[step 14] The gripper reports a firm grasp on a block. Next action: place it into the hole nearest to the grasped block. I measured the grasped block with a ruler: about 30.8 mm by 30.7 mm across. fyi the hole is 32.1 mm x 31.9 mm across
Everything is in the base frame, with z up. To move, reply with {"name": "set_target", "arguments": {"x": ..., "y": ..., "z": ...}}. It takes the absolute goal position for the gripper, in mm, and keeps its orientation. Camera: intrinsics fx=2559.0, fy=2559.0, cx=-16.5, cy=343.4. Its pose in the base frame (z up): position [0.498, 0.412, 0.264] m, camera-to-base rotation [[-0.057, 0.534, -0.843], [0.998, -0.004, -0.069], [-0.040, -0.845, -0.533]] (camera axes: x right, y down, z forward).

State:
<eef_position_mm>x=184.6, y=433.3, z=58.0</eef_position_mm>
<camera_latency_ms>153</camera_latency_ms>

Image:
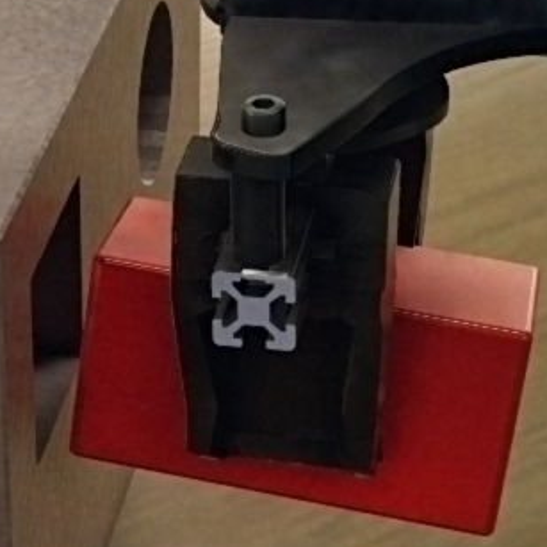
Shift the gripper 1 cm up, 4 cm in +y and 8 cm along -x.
{"name": "set_target", "arguments": {"x": 104.6, "y": 473.3, "z": 68.0}}
